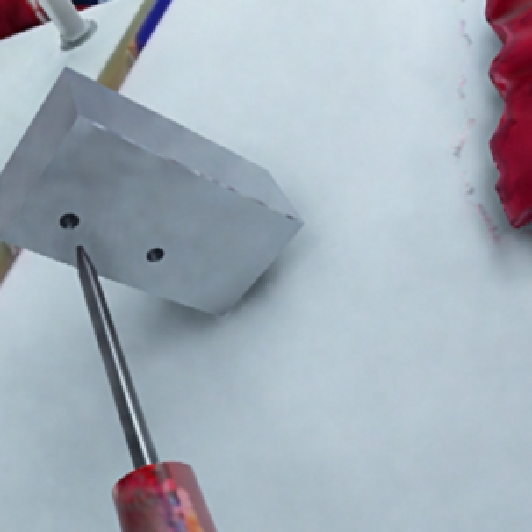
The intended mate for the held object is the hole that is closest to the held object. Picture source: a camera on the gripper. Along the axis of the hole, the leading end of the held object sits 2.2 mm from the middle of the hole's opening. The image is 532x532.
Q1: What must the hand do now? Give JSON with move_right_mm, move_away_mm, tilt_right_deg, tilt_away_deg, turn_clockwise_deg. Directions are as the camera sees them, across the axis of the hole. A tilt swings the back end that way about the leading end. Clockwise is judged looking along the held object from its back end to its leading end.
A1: {"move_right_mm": -1.4, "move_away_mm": -8.1, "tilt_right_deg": -3, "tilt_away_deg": 4, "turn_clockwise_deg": 0}
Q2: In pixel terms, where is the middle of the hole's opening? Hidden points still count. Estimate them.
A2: [69, 221]
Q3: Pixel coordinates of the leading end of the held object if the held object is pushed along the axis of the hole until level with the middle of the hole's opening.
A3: [78, 242]
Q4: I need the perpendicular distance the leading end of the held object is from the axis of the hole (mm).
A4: 8.2
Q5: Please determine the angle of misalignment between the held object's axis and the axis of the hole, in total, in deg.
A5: 5
